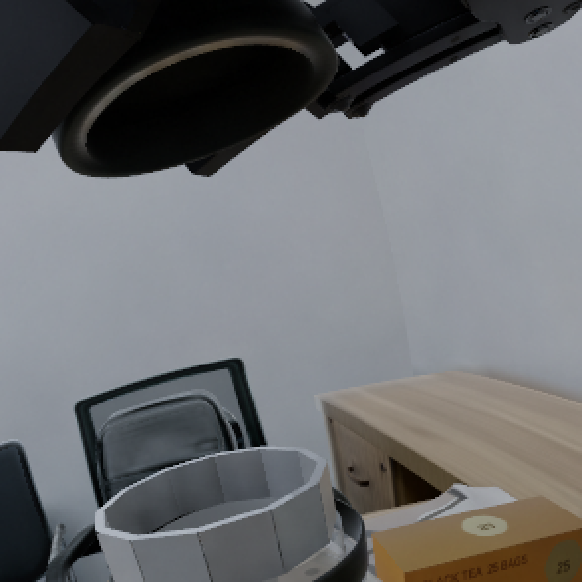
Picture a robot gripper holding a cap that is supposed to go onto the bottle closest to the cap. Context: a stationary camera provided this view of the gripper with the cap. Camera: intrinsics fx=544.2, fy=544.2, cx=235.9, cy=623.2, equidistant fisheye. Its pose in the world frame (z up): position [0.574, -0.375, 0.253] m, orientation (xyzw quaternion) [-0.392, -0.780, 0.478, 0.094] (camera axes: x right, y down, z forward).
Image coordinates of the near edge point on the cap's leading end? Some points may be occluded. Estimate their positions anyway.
[193, 39]
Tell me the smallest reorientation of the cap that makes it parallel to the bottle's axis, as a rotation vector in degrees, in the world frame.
[-9, -3, 0]
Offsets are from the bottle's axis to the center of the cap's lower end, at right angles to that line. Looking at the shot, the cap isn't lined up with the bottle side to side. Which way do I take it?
Left
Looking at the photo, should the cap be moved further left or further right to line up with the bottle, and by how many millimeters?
Further left, 12.7 mm
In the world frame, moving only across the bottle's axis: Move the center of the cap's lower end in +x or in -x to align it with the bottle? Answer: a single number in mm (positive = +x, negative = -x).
12.3
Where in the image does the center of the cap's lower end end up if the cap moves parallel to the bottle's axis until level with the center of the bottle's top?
[288, 457]
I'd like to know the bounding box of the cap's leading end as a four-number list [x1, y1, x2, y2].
[60, 27, 339, 179]
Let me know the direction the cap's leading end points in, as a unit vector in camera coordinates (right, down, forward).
[0.37, 0.82, 0.43]
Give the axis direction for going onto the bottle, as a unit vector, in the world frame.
[0.00, 0.00, -1.00]
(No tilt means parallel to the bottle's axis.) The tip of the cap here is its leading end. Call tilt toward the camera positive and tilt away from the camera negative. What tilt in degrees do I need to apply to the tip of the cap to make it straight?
-5°
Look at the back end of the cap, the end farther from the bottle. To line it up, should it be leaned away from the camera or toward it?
Toward it
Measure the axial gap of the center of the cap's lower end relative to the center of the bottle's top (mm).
55.8
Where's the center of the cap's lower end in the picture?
[201, 110]
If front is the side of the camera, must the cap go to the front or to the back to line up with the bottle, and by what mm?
To the front, 4.4 mm.
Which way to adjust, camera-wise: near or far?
Near.
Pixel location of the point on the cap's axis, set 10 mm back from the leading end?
[176, 63]
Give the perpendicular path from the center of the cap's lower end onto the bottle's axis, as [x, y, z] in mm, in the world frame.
[12.3, -5.6, 0.0]
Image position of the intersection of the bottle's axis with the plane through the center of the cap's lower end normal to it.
[108, 123]
